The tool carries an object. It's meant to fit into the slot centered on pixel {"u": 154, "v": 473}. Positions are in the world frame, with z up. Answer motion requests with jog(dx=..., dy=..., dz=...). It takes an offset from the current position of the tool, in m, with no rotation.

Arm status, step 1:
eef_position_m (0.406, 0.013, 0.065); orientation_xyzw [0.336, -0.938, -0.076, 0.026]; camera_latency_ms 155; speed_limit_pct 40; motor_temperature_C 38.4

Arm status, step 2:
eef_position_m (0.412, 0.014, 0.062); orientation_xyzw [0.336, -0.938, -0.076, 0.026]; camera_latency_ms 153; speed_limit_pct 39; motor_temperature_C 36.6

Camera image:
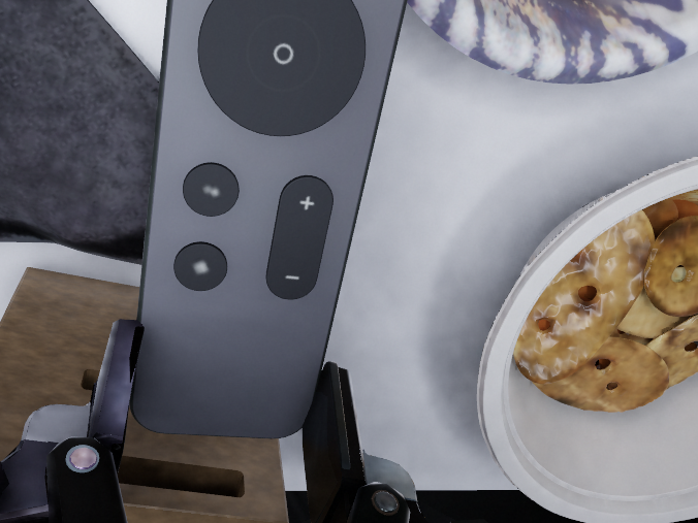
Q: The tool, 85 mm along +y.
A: jog(dx=0.000, dy=0.085, dz=0.000)
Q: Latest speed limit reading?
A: 39%
